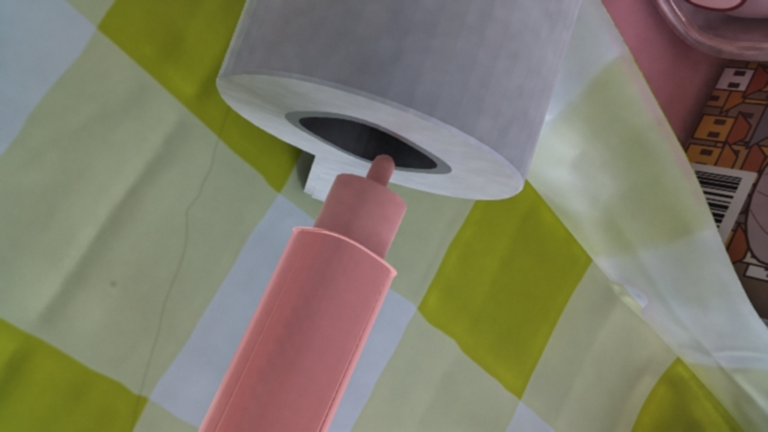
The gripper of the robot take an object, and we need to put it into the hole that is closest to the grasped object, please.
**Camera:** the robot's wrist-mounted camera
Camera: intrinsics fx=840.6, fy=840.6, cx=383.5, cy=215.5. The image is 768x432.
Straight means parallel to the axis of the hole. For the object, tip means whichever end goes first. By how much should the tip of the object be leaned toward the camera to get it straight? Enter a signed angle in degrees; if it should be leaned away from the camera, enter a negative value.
8°
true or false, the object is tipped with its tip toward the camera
false
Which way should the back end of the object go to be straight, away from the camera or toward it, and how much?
Away from the camera, 8 degrees.
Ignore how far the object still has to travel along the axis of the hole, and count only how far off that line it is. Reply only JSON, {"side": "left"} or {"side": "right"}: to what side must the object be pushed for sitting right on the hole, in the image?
{"side": "left"}
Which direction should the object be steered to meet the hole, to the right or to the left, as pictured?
It should be steered to the left.
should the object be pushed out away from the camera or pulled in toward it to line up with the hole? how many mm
pushed out away from the camera, 1.8 mm
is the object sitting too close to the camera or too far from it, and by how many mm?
too close to the camera, 1.8 mm
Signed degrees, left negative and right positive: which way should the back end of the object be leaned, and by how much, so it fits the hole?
+5°
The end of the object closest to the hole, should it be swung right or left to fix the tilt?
It should be swung left.
